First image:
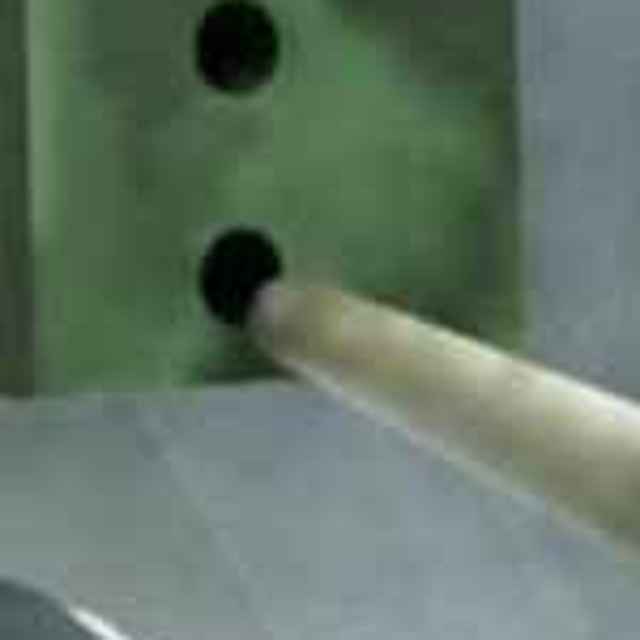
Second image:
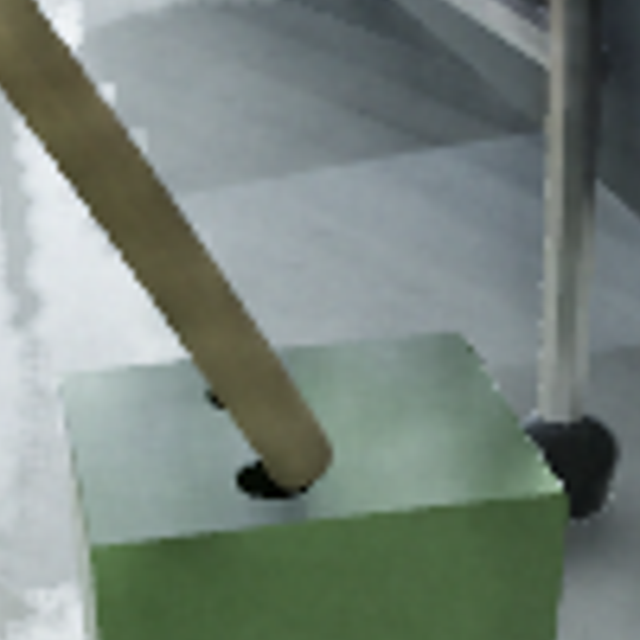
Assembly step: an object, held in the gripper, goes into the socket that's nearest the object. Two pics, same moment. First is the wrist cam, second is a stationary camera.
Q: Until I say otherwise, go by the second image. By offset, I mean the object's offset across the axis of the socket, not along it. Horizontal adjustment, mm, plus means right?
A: -2.8 mm
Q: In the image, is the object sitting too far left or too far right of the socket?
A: Right
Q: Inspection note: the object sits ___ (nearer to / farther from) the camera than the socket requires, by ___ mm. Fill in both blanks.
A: Nearer to, 2.2 mm
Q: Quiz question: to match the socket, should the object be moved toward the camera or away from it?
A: Away from it
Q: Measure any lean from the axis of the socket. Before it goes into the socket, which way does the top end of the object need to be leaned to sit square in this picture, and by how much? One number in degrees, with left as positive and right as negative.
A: -26°
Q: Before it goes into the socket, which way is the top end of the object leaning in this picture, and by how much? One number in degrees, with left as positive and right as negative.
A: 26°
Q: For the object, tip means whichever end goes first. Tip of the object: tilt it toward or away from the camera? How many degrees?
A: Toward, 5°
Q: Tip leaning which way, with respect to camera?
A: Away from the camera.
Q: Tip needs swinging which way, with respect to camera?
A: Toward the camera.
